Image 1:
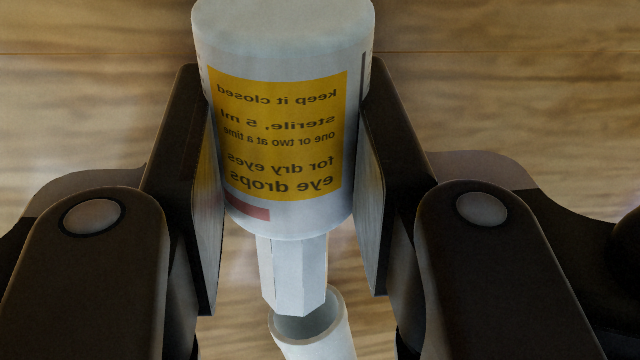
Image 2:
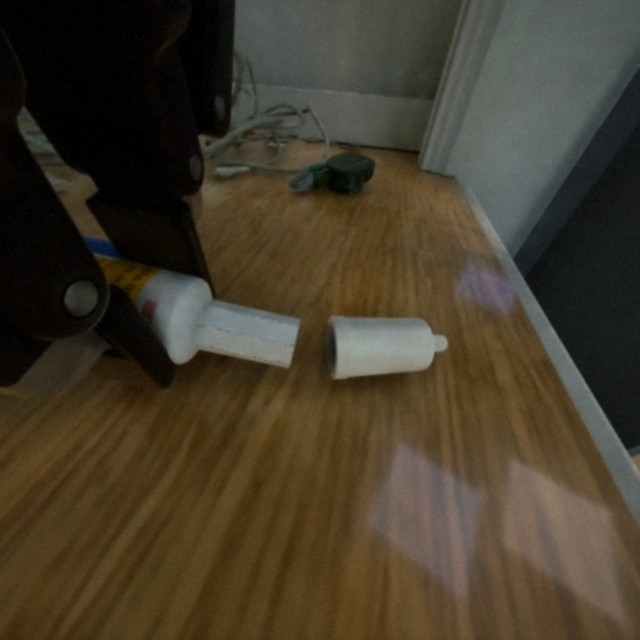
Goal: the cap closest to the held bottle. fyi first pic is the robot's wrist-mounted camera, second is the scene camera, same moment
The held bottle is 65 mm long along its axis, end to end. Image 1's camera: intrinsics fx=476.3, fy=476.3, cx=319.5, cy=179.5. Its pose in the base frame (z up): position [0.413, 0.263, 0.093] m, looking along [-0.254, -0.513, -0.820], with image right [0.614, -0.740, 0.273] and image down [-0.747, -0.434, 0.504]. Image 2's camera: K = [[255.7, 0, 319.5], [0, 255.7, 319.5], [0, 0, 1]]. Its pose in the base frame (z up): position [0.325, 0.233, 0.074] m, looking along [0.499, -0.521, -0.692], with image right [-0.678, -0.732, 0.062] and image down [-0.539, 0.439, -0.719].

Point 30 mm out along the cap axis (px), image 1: [271, 219]
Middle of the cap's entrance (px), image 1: [305, 310]
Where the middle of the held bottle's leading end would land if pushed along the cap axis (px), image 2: [332, 342]
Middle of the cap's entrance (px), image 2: [331, 347]
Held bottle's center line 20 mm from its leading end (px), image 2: [227, 329]
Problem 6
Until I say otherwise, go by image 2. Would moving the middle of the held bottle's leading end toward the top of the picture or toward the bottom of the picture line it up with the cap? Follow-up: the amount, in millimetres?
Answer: 2 mm down
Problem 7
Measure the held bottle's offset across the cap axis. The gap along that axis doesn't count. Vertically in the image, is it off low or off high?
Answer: High
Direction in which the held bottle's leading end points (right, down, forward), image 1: [-0.01, 0.76, 0.65]
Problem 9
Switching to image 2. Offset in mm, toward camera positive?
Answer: 2 mm
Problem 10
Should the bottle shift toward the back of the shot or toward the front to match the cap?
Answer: Toward the back
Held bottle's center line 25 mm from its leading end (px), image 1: [292, 209]
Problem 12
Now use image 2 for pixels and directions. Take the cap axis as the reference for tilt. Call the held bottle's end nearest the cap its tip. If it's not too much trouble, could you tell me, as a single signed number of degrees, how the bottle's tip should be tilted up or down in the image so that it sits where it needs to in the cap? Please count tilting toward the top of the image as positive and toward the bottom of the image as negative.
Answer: +14°
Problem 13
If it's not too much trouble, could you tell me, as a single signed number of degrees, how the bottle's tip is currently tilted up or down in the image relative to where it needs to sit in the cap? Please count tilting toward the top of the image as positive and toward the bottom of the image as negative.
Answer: -14°
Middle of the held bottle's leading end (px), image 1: [295, 288]
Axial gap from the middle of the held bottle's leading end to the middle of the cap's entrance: 11 mm
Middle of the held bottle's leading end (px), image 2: [294, 343]
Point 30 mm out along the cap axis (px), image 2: [232, 351]
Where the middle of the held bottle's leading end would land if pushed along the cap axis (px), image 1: [307, 320]
